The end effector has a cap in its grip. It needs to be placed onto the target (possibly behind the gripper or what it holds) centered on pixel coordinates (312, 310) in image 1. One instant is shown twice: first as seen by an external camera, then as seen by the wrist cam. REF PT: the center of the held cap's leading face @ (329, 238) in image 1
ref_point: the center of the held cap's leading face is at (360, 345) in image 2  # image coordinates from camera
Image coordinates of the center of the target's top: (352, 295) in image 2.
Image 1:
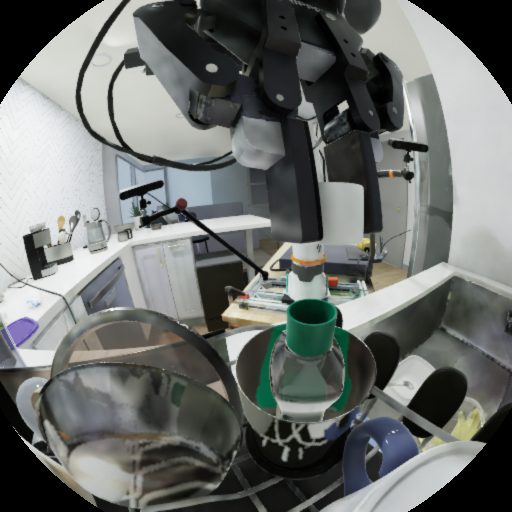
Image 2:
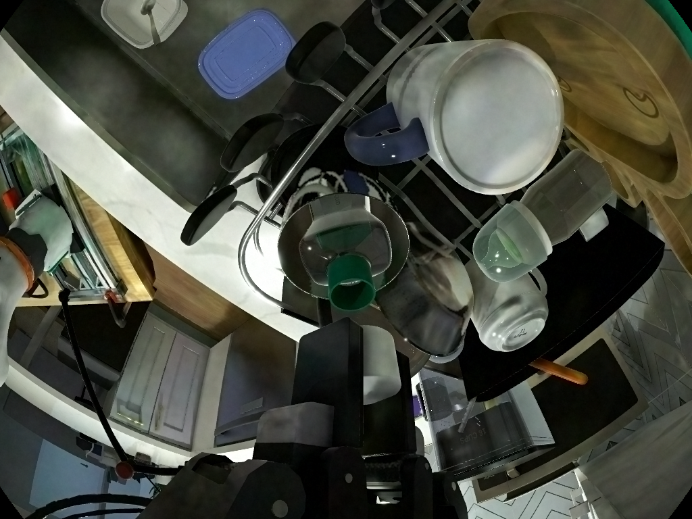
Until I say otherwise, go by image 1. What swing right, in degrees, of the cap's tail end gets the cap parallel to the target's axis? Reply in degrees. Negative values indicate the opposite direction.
0

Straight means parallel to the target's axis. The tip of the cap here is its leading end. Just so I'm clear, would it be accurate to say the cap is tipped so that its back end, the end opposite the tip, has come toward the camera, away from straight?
No

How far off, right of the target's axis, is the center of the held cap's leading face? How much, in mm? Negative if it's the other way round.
5.1
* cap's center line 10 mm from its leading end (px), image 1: (329, 209)
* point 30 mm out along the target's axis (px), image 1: (314, 234)
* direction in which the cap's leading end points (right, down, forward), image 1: [0.04, 0.97, 0.25]
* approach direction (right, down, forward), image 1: [0.06, 0.96, 0.29]
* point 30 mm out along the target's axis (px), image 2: (361, 355)
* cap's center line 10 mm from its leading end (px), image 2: (362, 370)
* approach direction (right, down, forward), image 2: [-0.09, -0.63, 0.77]
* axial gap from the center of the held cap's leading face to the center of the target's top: 28.8 mm
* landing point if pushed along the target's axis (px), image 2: (351, 287)
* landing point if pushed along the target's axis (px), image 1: (324, 311)

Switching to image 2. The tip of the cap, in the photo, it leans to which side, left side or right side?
right
